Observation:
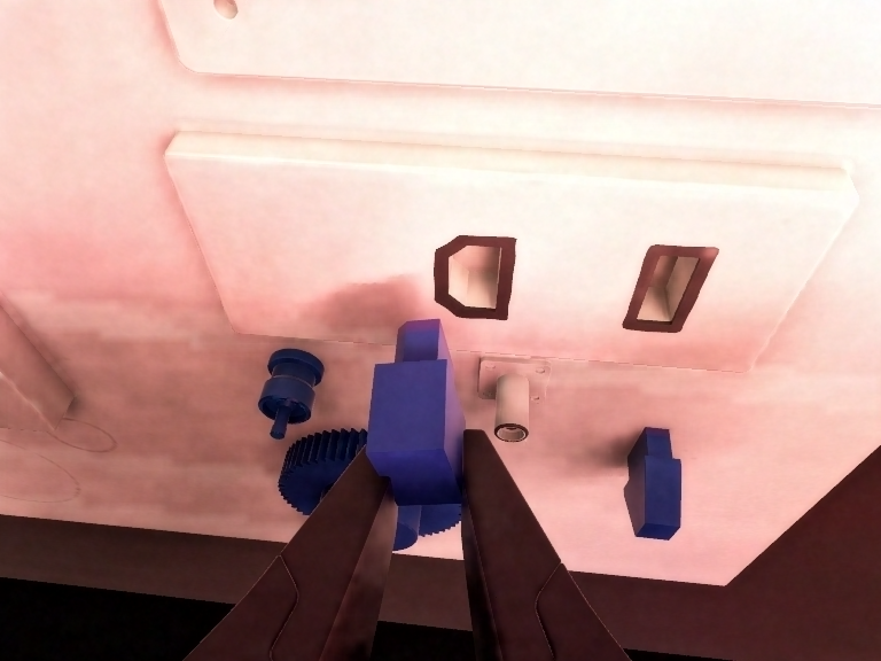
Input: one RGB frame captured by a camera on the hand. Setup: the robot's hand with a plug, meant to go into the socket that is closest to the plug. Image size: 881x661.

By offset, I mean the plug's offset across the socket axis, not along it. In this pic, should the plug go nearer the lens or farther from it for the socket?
Nearer
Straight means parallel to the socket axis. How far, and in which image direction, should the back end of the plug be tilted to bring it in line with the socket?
4° to the left
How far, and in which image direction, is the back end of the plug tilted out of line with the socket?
4° to the right
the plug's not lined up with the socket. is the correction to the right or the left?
to the right
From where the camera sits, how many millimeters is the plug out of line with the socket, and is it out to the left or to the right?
7.4 mm, to the left
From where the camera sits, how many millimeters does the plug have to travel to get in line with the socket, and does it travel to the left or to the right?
7.4 mm, to the right
